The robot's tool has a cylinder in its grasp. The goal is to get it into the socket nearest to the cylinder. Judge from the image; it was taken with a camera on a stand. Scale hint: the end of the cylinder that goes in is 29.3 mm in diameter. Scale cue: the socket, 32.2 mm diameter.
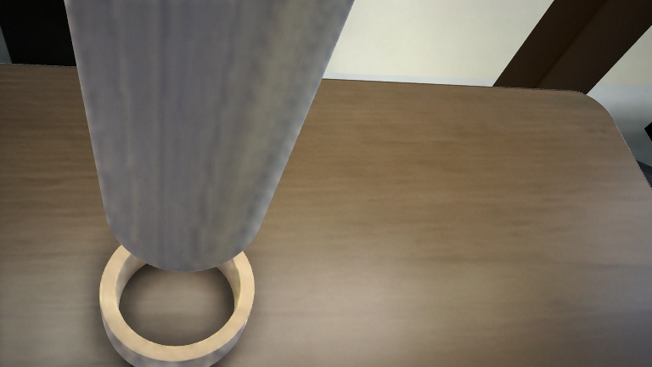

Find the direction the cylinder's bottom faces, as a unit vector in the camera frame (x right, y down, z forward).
[-0.26, 0.46, 0.85]

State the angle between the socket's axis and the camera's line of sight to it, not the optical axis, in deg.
22.5

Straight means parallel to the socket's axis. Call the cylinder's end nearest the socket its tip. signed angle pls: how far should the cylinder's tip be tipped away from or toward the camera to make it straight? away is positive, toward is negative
-5.2°

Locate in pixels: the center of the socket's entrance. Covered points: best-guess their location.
[180, 285]

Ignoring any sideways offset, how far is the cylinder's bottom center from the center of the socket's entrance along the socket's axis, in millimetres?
52.1 mm

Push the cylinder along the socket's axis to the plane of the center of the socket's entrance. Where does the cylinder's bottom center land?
[178, 300]

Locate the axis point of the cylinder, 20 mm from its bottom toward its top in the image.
[193, 143]

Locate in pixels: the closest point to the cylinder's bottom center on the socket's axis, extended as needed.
[189, 180]

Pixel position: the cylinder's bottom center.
[187, 199]

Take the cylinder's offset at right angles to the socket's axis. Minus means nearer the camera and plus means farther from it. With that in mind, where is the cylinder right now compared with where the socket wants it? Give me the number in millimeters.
-4.2 mm

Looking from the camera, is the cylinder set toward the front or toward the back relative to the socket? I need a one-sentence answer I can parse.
It is set toward the front.
